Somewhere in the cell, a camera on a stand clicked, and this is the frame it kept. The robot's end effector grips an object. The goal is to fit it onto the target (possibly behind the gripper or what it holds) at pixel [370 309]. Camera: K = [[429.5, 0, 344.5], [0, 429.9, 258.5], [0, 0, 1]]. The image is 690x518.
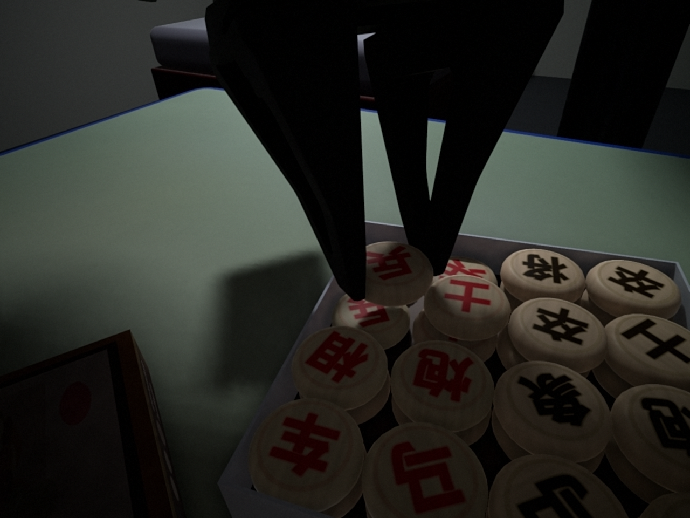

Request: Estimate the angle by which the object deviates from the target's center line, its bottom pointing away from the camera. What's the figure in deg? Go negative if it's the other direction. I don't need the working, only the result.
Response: +1
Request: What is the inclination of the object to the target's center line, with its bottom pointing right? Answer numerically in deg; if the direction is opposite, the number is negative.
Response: 0
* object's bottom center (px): (389, 282)
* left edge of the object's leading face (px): (350, 281)
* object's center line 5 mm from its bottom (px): (390, 270)
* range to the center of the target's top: 14.6 cm
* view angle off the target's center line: 47°
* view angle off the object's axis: 50°
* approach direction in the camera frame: [0.04, 0.81, 0.59]
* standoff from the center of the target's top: 11.5 mm
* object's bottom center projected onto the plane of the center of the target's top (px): (388, 308)
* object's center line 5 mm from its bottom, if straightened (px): (390, 269)
